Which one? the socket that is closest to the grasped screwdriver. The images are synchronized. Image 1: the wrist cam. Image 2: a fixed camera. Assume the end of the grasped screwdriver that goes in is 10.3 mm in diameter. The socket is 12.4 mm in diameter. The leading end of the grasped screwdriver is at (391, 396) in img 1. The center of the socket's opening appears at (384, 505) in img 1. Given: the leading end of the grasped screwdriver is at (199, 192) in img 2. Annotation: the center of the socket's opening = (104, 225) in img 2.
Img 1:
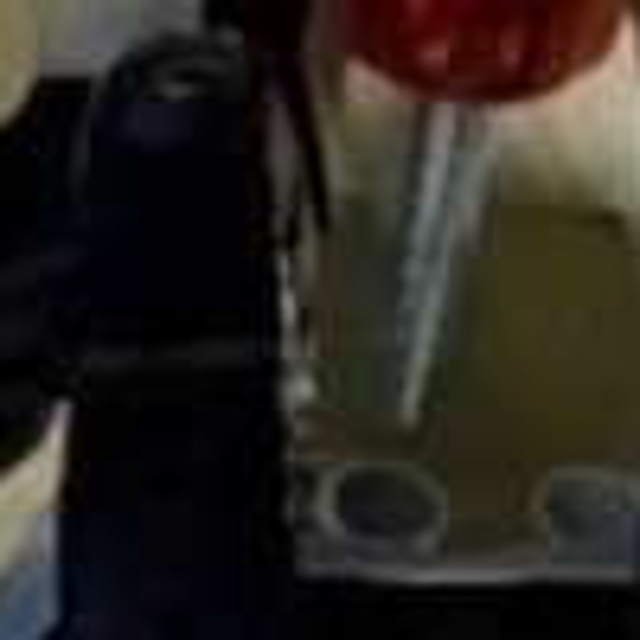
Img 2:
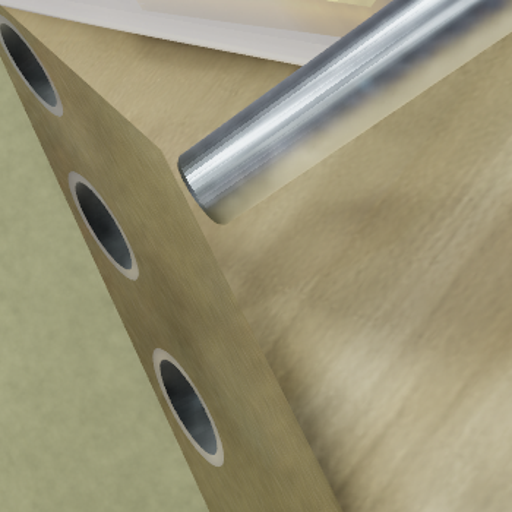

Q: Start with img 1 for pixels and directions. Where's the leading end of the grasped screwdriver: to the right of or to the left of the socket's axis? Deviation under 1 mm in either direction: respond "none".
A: Left

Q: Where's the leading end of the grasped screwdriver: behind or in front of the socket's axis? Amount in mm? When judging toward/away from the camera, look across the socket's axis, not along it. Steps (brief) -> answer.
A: Img 1: leading end at (391, 396), socket at (384, 505)
Img 2: leading end at (199, 192), socket at (104, 225)
Let g be the gap along the axis, d the offset away from img 1's camera, and s the offset to the right in img 1
s ≈ -1.7 mm
In img 1 it looks 12.3 mm out along the axis: 0.71 g + 0.7 d = 12.3
In img 2 it looks 11.9 mm out along the axis: 0.97 g + 0.17 d - 0.15 s = 11.9
Solving: g = 10.9 mm, d = 6.6 mm
=> Behind, 6.6 mm

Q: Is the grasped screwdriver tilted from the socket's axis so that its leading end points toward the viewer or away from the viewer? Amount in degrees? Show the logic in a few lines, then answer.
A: Leading end at (391, 396)
30 mm back along its center line: (430, 192)
If it were straight, that would be at (436, 179)
The difference has a component of 13.1 px toward the viewer
At about 5.67 px/mm, that's 13.1 / 5.67 = 2.3 mm
Its rear end leans asin(2.3 / 30) = 4° that way, so its leading end points away from the viewer
=> Away, 4 degrees

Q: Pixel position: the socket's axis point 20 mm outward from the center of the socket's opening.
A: (411, 375)

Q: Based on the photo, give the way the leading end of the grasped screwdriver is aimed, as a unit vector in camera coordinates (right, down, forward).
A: [-0.11, 0.68, 0.72]

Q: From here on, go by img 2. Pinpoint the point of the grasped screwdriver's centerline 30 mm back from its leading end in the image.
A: (426, 33)

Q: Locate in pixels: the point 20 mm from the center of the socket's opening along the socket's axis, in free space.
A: (250, 132)

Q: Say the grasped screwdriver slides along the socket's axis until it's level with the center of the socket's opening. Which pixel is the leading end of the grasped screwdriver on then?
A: (125, 239)

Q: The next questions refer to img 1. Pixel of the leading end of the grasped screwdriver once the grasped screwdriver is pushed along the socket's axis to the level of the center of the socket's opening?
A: (377, 464)
